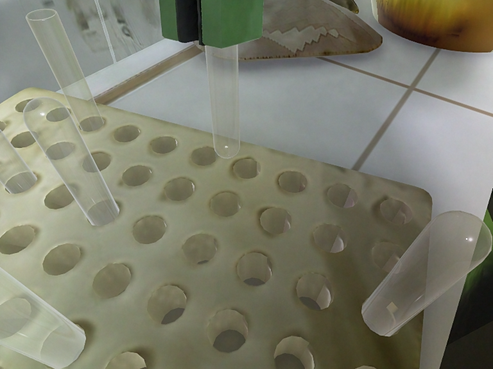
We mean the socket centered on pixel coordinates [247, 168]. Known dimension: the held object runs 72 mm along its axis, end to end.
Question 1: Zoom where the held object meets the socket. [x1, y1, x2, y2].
[150, 50, 320, 220]
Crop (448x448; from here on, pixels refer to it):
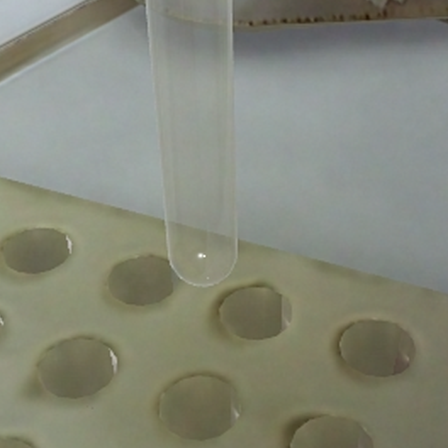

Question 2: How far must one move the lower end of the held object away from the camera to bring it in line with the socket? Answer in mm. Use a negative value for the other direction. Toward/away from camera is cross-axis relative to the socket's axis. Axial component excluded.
-5

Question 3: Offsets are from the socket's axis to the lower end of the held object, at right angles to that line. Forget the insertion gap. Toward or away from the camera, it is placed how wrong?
Too far away from the camera

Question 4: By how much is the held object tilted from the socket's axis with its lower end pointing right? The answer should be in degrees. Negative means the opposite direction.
0

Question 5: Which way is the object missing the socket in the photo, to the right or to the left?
It's missing it to the left.

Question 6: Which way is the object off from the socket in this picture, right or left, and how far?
Left, 9 mm

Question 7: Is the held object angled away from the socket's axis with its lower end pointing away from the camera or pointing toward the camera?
toward

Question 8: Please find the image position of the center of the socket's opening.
(255, 312)

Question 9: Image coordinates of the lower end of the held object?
(204, 279)

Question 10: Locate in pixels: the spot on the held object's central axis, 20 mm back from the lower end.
(198, 173)

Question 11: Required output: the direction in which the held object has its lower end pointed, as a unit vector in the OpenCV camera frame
[0.01, 0.75, 0.66]

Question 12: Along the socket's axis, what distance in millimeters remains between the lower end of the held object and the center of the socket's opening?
3 mm

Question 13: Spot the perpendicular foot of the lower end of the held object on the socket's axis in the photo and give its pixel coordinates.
(256, 298)

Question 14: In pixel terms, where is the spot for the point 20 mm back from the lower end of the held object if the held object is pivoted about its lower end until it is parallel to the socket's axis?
(199, 183)

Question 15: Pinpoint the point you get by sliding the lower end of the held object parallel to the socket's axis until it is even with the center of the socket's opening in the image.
(205, 293)

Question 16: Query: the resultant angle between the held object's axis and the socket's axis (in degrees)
8

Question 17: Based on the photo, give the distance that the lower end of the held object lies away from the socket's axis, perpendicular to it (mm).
10
